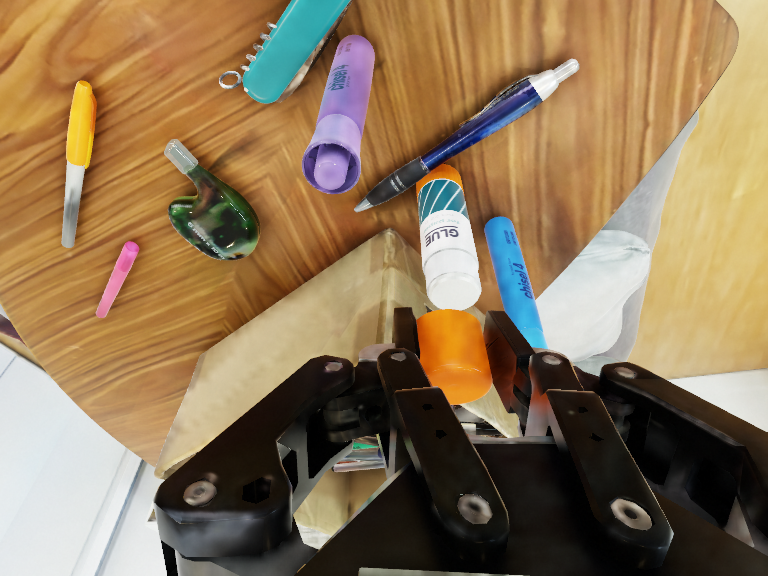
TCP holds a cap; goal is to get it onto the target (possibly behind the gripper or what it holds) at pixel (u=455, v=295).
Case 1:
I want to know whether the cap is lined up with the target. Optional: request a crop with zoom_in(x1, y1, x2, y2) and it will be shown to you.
zoom_in(340, 180, 560, 400)
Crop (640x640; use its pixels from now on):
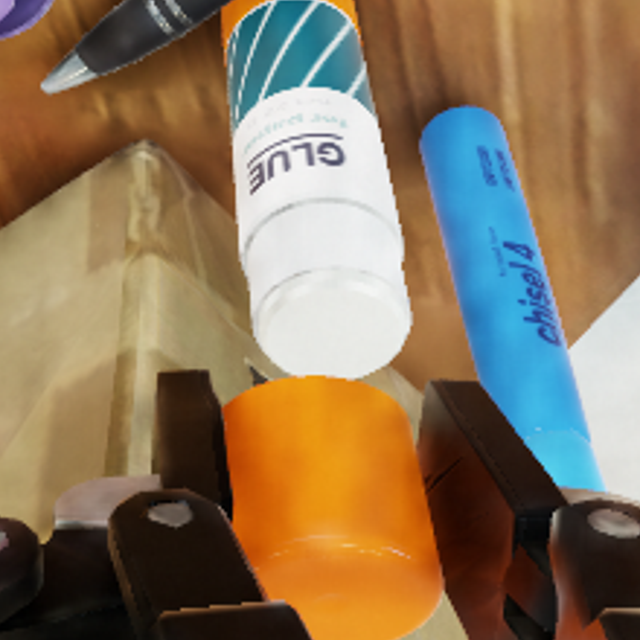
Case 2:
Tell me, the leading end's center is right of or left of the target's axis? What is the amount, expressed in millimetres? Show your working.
Leading end at [307, 438], target at [334, 337]
Gap along the axis ≈ 28.6 mm
Pushed straight on, it lands at [292, 293]
Its miss has a component of 36.3 px left
Scale that way ≈ 6.57 px/mm
Offset = 36.3 / 6.57 = 5.5 mm
Final answer: 5.5 mm left
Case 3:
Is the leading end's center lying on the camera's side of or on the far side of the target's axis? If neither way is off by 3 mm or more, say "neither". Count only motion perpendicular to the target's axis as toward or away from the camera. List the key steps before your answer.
Leading end at [307, 438], target at [334, 337]
Gap along the axis ≈ 28.6 mm
Pushed straight on, it lands at [292, 293]
Its miss has a component of 48.1 px towards the camera
Scale that way ≈ 4.63 px/mm
Offset = 48.1 / 4.63 = 10.4 mm
Final answer: camera's side
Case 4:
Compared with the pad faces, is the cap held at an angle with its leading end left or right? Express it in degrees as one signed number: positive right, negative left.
0
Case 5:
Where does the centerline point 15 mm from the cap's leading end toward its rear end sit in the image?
[318, 533]
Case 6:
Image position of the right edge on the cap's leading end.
[411, 427]
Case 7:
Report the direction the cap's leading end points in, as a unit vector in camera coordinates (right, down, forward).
[0.01, -0.73, 0.68]
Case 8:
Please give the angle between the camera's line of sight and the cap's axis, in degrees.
53
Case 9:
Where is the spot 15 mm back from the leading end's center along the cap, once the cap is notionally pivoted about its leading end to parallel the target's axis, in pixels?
[316, 530]
